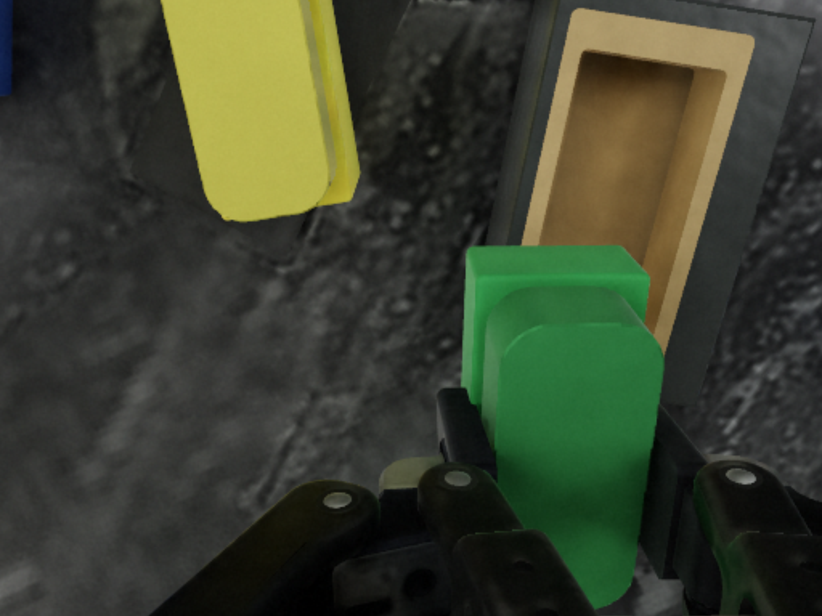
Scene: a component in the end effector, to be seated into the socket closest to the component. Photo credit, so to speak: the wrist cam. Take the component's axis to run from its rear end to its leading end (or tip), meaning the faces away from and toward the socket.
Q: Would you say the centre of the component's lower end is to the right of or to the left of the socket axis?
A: Left
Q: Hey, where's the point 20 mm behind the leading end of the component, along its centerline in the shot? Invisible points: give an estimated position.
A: (552, 434)
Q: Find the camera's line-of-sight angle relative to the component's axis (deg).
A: 29
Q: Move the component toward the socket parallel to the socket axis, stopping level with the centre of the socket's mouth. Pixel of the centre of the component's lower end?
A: (518, 343)
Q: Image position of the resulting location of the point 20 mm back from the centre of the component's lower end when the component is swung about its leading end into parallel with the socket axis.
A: (549, 427)
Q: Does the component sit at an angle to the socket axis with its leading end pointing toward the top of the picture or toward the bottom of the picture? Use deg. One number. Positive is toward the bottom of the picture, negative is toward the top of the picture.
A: -4
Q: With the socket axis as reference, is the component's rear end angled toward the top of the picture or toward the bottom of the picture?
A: Down
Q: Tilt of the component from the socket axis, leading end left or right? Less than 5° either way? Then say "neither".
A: neither
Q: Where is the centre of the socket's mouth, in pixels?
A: (618, 204)
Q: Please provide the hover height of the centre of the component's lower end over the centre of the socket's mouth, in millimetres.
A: 27.4
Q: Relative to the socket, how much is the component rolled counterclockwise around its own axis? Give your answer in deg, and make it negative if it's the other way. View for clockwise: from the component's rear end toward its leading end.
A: 9
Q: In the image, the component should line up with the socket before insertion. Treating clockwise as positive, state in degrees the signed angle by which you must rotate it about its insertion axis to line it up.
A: +9°
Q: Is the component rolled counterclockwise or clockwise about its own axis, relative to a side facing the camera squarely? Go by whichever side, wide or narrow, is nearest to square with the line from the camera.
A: Clockwise
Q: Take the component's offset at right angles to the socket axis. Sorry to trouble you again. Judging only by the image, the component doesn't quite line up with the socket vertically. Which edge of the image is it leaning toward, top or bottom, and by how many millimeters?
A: Bottom, 34.4 mm
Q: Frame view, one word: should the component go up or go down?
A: up
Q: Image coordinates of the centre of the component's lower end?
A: (534, 386)
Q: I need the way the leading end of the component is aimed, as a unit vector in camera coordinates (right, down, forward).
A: [0.01, -0.40, 0.92]
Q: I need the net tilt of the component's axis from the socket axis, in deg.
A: 5
